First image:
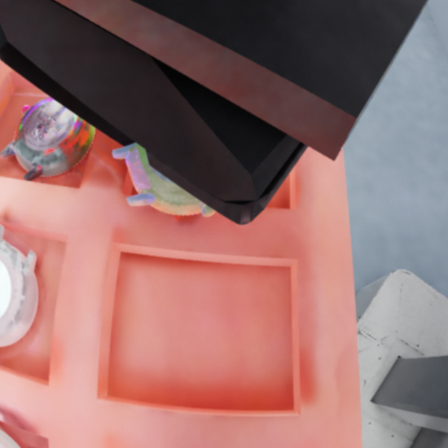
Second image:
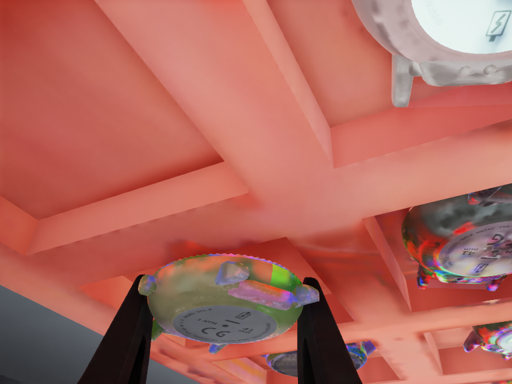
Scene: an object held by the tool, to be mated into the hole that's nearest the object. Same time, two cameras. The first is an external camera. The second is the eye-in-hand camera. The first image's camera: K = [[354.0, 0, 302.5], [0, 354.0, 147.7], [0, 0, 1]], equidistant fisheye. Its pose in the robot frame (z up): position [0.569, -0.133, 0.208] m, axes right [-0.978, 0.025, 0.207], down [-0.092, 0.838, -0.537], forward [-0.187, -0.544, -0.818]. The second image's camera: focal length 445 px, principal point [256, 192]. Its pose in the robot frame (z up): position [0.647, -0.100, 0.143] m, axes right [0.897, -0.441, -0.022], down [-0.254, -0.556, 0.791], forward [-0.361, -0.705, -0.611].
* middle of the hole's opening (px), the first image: [215, 138]
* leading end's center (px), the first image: [185, 165]
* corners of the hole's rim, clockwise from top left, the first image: [152, 80], [294, 94], [296, 210], [121, 194]
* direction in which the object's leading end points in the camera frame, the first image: [-0.19, 0.55, 0.81]
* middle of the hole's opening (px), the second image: [224, 304]
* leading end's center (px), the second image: [226, 287]
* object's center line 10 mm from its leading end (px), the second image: [225, 322]
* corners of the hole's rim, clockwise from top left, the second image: [76, 285], [287, 235], [355, 321], [185, 347]
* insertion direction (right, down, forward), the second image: [0.02, -0.79, 0.61]
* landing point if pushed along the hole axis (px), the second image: [227, 277]
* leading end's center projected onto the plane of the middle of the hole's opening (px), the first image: [186, 169]
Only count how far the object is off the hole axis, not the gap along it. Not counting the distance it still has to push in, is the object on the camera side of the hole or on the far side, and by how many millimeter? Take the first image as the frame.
On the camera side, 13.7 mm.
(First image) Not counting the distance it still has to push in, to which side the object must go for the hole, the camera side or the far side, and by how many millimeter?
To the far side, 13.7 mm.
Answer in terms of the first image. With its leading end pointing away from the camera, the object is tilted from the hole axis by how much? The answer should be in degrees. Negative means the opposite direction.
-0.9
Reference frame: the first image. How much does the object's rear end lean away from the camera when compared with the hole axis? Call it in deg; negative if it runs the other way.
0.9
